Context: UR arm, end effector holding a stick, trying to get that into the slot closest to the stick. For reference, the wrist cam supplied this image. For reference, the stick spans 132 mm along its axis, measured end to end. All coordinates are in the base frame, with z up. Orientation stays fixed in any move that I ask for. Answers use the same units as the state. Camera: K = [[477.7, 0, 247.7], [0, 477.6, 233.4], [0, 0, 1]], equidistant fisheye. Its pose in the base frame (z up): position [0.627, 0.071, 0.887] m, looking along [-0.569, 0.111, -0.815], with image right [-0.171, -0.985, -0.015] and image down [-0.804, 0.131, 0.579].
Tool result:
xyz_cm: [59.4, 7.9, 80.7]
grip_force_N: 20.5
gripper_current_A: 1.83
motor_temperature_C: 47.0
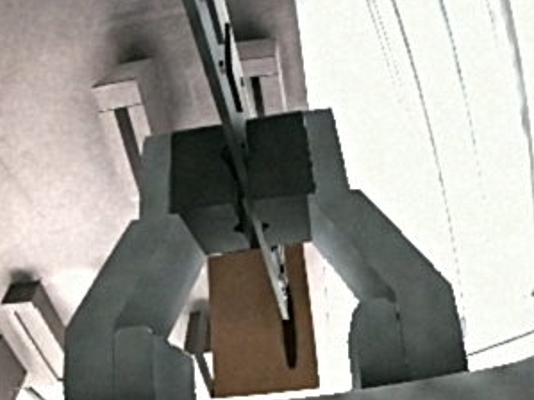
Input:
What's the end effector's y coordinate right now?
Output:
7.9

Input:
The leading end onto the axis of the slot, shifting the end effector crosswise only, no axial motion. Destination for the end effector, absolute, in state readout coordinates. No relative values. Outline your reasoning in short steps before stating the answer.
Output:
Now at [59.4, 7.9, 80.7]
Move by [-0.6, 0.0, 1.1]
x: 59.4 - 0.6 = 58.8
y: 7.9 + 0.0 = 7.9
z: 80.7 + 1.1 = 81.8
Final answer: [58.8, 7.9, 81.8]
